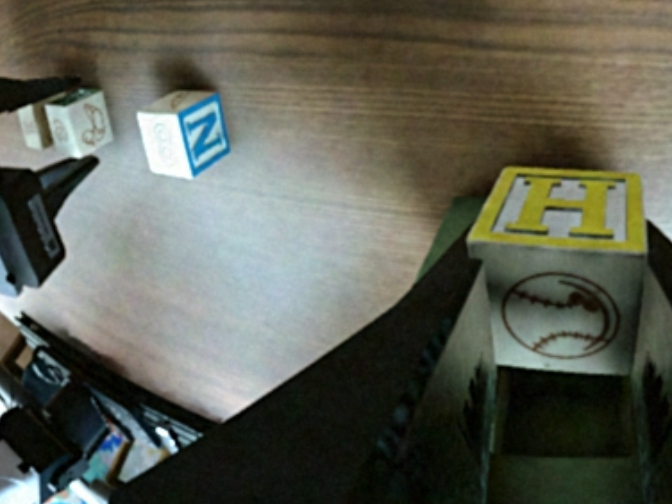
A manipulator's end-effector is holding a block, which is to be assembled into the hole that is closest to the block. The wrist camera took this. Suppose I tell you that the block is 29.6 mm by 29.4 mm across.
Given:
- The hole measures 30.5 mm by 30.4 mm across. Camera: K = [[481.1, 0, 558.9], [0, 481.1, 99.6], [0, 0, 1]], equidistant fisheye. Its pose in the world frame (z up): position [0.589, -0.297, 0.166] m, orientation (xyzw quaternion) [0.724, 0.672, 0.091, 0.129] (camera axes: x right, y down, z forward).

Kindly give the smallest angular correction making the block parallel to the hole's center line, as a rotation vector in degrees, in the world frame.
[0, 1, 0]
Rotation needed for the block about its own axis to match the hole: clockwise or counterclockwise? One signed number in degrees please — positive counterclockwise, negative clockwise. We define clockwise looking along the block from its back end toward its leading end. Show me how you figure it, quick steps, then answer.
Across its leading end, its midline runs from (497, 315) to (633, 325)
Matched to the hole, that would run from (496, 319) to (633, 322)
So it's rolled about 5° clockwise
Answer: +5
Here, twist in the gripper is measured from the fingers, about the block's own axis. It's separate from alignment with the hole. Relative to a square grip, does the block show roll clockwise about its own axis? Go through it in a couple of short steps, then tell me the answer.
Across its leading end, its midline runs from (497, 315) to (633, 325)
Square in the fingers, that would run from (495, 321) to (632, 319)
So it's rolled about 8° clockwise
Answer: Yes
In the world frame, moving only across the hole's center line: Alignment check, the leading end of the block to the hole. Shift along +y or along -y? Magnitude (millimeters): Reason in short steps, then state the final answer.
Move right ≈ -0.1 mm, along [0.08, 1.00, -0.03]
Move to the far side ≈ -7.8 mm, along [0.00, -0.03, -1.00]
y: -0.1 × 1.0 + -7.8 × -0.03 = 0.1 mm
Answer: +y, 0.1 mm
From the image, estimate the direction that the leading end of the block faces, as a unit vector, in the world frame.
[1.00, -0.08, 0.01]
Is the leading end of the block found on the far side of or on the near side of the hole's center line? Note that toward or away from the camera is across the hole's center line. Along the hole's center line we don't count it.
Far side
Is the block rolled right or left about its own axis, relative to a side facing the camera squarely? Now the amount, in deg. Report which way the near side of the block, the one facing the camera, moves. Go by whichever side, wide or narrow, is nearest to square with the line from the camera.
Left, 6 degrees
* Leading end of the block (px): (564, 321)
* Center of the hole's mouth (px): (563, 403)
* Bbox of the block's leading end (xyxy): [480, 275, 633, 376]
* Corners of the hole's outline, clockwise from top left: (504, 353), (625, 356), (633, 457), (487, 452)
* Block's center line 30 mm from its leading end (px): (564, 203)
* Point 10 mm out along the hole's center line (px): (563, 377)
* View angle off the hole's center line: 36 degrees
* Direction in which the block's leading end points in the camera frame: [0.00, 0.96, 0.30]
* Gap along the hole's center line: 20.0 mm
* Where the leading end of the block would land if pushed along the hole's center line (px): (563, 378)
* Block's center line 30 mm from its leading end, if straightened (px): (565, 204)
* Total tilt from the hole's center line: 1 degree
